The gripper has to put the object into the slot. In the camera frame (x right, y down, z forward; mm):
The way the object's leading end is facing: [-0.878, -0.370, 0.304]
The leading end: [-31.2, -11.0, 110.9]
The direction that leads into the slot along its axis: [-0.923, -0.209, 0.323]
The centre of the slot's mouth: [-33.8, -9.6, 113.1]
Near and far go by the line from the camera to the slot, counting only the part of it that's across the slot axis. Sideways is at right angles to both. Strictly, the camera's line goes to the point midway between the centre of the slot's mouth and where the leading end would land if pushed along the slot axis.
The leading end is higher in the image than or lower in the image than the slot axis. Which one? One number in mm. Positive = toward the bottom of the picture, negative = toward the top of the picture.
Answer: -2
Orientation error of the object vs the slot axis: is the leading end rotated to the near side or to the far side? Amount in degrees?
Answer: Near side, 1°
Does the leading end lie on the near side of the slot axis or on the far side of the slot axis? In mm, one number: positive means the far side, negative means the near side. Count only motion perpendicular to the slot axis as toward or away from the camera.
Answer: -1
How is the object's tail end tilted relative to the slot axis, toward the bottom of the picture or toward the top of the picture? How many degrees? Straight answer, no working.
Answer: Down, 10°
